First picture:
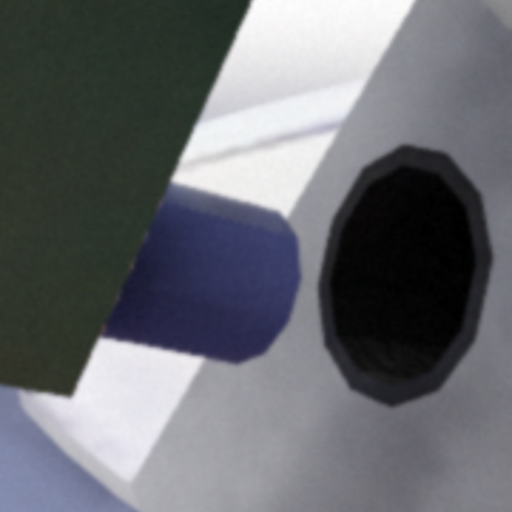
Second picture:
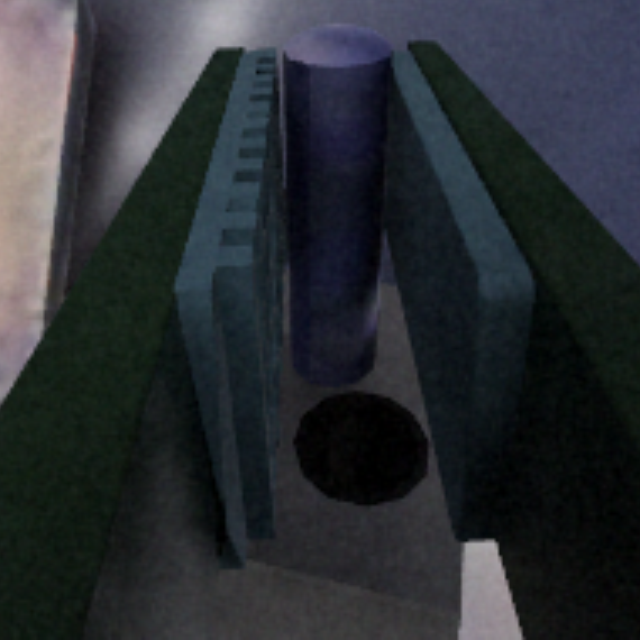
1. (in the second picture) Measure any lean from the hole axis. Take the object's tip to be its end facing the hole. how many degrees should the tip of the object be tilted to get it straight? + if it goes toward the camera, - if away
+5°

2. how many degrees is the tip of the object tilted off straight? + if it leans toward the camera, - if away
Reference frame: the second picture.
-5°

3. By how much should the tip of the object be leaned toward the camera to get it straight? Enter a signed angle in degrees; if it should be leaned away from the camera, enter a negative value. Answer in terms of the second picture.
5°

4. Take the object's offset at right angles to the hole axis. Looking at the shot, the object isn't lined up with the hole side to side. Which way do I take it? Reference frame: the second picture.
Right
